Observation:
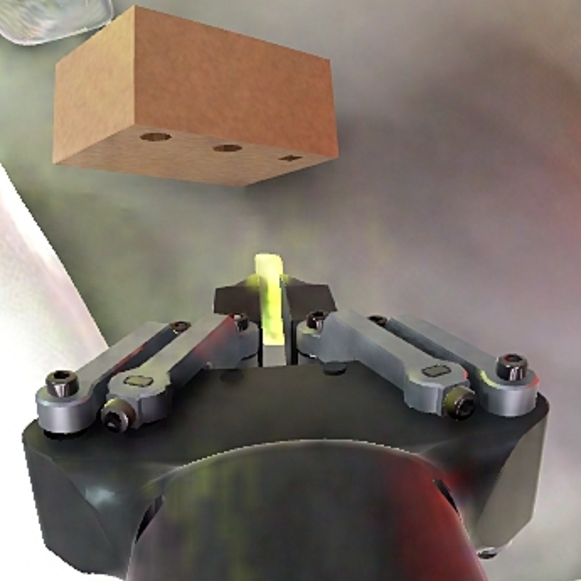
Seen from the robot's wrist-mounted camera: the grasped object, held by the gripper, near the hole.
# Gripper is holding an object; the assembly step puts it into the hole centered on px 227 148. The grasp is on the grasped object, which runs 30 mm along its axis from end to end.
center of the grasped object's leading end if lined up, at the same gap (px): (232, 250)
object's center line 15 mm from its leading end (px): (269, 299)
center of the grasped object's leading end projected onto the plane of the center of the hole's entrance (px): (262, 157)
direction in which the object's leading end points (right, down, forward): [-0.02, -0.92, 0.39]
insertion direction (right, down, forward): [-0.04, -0.97, 0.26]
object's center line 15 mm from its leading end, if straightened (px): (269, 299)

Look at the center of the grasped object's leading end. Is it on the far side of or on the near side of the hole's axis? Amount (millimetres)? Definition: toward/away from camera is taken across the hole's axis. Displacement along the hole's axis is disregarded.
14.5 mm to the far side

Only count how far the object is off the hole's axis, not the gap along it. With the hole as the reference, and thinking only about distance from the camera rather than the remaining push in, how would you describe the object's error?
Further from the camera than the target
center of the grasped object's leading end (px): (267, 253)
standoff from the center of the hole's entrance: 32.1 mm
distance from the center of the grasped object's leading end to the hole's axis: 18.2 mm
